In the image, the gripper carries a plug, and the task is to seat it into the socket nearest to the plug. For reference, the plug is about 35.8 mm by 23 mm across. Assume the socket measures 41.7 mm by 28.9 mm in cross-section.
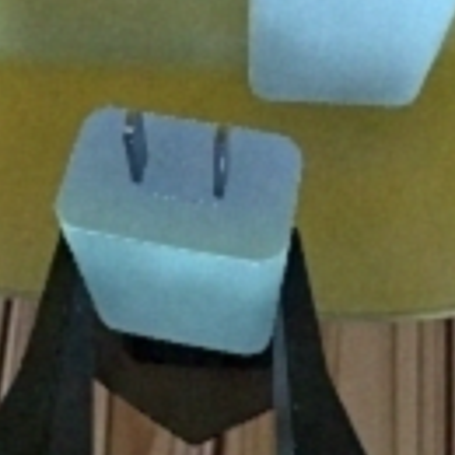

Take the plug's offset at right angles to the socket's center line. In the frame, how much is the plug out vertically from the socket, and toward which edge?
2.5 mm, toward the bottom edge
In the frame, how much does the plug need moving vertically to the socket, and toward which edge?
2.5 mm, toward the top edge
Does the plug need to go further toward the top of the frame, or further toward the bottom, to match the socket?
Further toward the top
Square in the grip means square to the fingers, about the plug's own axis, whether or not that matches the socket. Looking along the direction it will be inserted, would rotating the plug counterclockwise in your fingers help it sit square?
Yes
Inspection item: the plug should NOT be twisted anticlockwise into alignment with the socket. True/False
False
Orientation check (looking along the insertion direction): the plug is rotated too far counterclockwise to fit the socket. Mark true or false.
False
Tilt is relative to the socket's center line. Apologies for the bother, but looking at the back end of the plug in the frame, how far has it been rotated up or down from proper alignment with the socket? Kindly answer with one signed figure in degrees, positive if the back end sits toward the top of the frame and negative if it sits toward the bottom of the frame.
+10°
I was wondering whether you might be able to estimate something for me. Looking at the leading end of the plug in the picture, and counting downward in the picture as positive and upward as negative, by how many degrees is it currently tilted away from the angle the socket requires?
+10°
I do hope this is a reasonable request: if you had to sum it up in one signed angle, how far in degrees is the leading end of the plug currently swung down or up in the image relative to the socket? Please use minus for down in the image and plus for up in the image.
-10°
